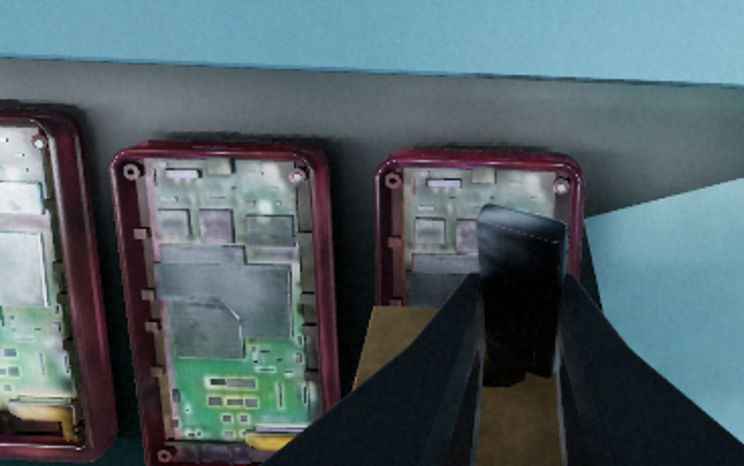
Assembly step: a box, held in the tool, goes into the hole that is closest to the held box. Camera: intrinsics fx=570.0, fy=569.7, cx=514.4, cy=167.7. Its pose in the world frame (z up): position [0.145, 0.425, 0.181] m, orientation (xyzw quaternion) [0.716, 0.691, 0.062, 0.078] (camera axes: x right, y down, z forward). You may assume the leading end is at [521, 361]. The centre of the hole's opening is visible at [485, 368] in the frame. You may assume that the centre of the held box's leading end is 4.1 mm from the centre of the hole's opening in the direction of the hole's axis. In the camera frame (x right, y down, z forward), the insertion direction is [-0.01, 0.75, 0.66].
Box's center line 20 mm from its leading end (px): [521, 308]
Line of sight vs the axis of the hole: 29.0°
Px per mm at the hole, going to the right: 4.4
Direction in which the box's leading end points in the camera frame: [0.01, 0.75, 0.66]
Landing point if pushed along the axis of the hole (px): [520, 371]
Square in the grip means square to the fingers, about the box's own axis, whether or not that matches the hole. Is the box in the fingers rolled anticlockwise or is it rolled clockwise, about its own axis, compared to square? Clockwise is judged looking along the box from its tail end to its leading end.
Clockwise
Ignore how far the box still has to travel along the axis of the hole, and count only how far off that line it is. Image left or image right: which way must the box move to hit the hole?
Image left
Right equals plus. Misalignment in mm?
8 mm
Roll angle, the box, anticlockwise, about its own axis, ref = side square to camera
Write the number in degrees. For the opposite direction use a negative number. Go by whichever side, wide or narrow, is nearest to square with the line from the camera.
-19.2
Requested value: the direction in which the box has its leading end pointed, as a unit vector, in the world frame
[0.87, -0.04, -0.50]
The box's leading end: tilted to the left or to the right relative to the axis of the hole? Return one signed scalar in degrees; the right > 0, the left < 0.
0.9
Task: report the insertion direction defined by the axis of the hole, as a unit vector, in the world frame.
[0.86, -0.05, -0.50]
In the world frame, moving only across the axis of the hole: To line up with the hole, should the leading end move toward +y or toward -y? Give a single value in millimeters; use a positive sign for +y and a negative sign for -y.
-8
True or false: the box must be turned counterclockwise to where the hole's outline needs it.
True
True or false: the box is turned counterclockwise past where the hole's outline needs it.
False
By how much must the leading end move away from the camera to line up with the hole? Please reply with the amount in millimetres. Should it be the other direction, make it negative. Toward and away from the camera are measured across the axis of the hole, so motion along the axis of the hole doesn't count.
1
